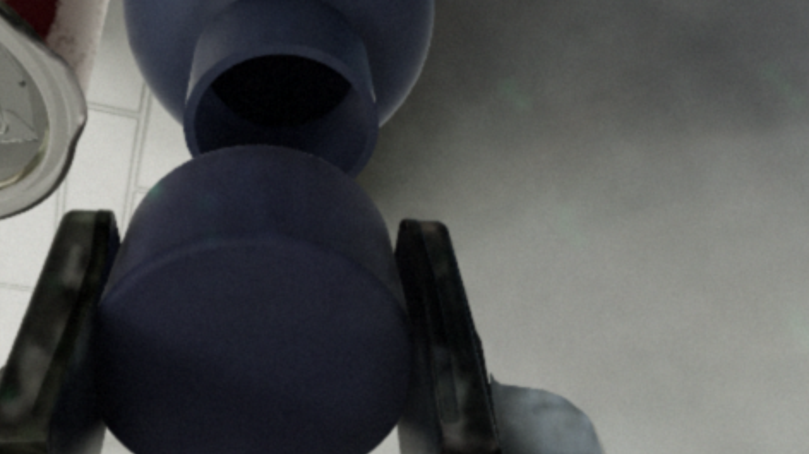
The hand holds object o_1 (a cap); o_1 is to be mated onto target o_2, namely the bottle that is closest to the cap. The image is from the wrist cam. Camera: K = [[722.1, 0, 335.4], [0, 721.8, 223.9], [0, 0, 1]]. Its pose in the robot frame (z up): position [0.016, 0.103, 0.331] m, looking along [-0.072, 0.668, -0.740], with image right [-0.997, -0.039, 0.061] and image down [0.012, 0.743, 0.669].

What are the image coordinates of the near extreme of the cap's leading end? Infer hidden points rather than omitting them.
(260, 142)
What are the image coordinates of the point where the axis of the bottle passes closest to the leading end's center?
(283, 244)
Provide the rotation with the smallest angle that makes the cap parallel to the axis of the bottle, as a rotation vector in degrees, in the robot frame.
[-13, 0, 0]
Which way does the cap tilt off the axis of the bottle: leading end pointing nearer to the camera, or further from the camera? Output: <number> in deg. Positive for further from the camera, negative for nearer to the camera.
12.9
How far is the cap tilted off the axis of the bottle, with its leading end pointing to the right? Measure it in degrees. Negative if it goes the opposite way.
0.8
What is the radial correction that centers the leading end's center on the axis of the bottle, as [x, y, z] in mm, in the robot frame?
[-3.8, -4.6, 0.0]
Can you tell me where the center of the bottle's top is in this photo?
(282, 132)
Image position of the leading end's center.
(259, 265)
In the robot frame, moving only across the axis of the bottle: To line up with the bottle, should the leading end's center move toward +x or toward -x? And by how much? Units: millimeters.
-x, 3.8 mm
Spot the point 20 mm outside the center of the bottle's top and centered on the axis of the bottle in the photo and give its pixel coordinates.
(282, 201)
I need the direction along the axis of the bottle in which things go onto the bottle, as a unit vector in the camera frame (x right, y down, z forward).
[-0.06, -0.67, 0.74]
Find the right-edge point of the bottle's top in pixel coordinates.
(379, 133)
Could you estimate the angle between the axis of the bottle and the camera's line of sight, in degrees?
34.8 degrees
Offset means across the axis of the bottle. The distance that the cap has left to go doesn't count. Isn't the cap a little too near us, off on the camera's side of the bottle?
No
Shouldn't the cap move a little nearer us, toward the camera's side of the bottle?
Yes
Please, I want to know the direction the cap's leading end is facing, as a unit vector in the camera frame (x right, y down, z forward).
[-0.06, -0.49, 0.87]
